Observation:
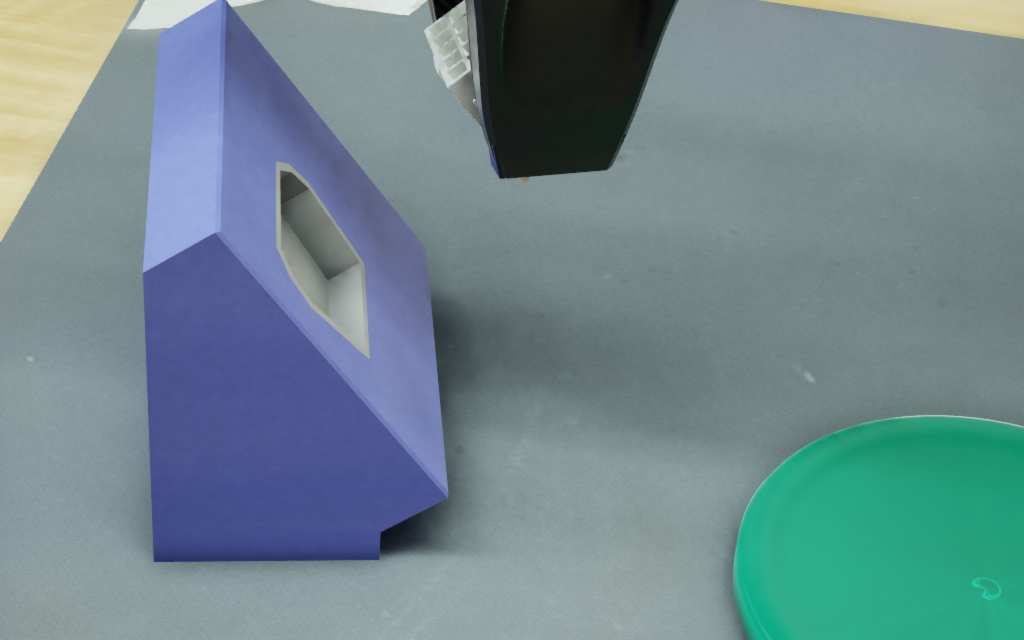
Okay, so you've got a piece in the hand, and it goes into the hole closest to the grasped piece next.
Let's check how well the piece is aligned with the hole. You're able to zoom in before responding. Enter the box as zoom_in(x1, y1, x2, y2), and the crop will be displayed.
zoom_in(60, 0, 580, 520)
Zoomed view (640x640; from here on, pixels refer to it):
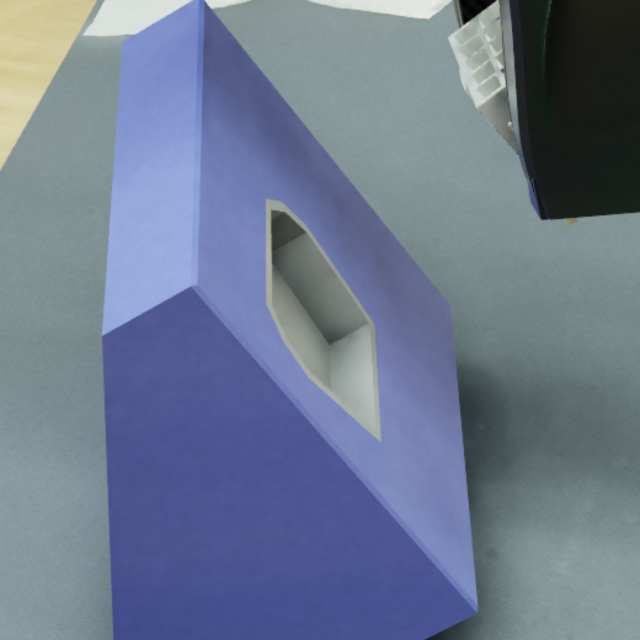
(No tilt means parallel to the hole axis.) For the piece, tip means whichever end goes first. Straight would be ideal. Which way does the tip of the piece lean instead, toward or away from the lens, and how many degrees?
Toward the lens, 5.6°
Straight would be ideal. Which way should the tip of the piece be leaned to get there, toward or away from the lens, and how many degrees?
Away from the lens, 5.6°
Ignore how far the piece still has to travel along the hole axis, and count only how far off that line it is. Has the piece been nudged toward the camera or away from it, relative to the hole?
Away from it
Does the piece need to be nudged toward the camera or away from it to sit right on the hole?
Toward it
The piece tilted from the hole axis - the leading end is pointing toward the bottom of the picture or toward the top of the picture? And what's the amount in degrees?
7.3° down
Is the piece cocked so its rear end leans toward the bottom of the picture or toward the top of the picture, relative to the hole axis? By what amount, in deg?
7.3° up
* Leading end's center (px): (503, 133)
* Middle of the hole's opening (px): (323, 317)
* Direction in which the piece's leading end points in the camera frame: [-0.80, 0.57, 0.18]
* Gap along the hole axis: 32.2 mm
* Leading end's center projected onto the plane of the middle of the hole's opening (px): (316, 238)
